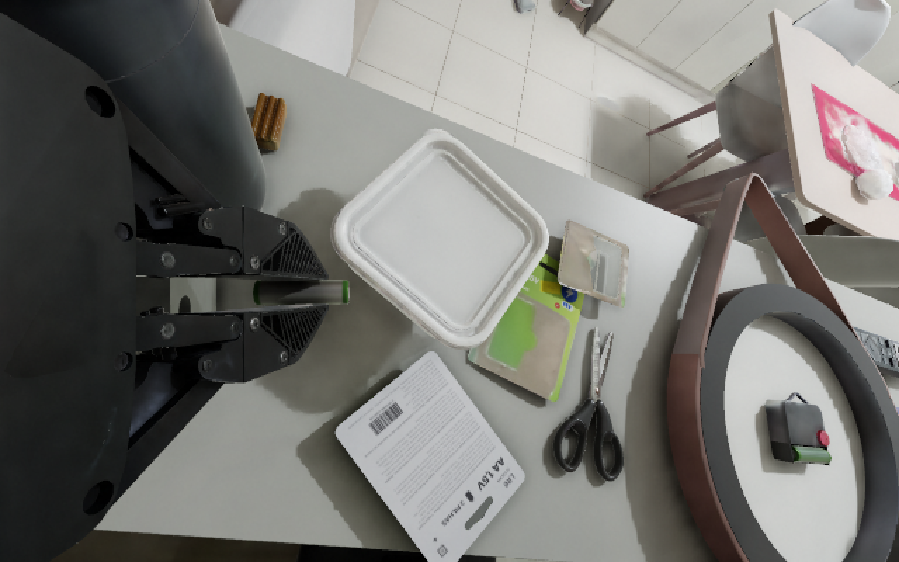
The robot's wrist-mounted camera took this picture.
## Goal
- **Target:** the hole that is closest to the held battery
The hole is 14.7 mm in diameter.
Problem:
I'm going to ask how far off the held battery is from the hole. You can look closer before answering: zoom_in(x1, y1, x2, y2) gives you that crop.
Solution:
zoom_in(80, 190, 350, 460)
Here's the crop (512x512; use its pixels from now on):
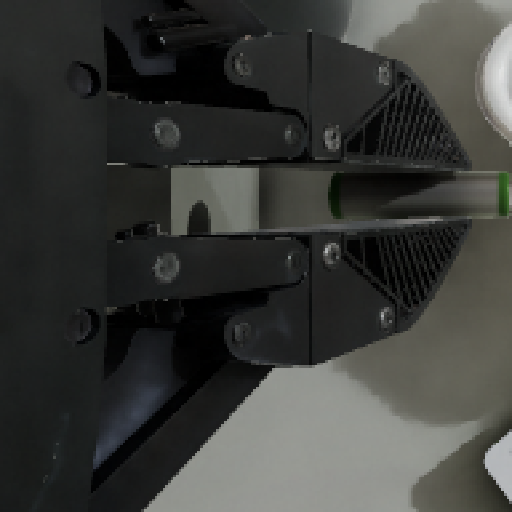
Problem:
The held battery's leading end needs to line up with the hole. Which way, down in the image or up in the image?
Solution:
Down
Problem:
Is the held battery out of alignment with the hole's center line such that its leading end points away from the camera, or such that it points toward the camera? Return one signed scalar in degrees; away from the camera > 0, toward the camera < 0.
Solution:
4
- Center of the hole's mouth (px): (199, 228)
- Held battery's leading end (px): (330, 195)
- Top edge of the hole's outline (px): (200, 200)
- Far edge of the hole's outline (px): (210, 227)
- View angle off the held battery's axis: 75 deg
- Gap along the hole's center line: 30.6 mm
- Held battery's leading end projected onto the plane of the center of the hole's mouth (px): (204, 196)
